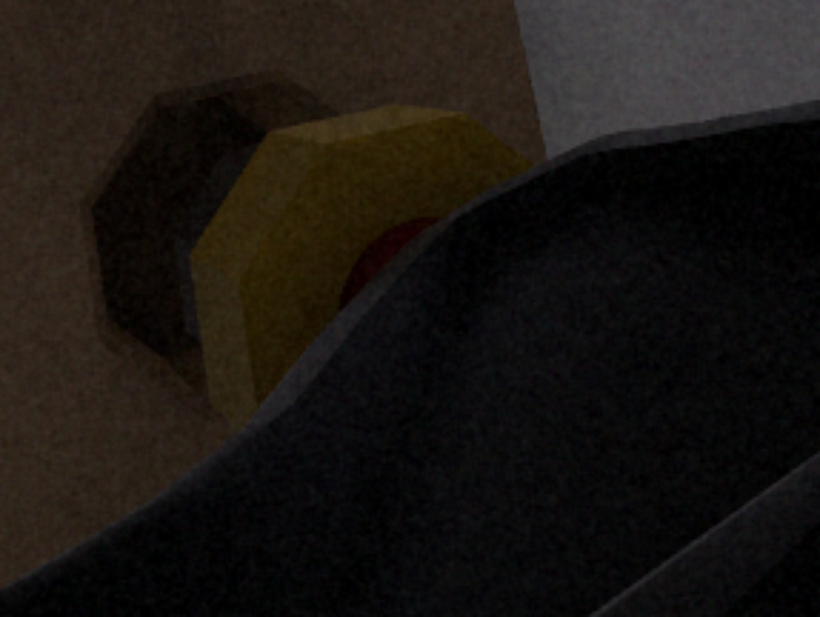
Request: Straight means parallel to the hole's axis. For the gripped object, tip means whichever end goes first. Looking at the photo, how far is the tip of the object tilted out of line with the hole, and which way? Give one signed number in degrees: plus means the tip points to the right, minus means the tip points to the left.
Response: -6°

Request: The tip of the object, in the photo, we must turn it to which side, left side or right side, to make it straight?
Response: right

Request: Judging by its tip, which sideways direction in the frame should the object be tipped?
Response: Right

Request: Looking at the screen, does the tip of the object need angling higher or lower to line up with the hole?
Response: Lower

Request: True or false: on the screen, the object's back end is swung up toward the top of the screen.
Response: False
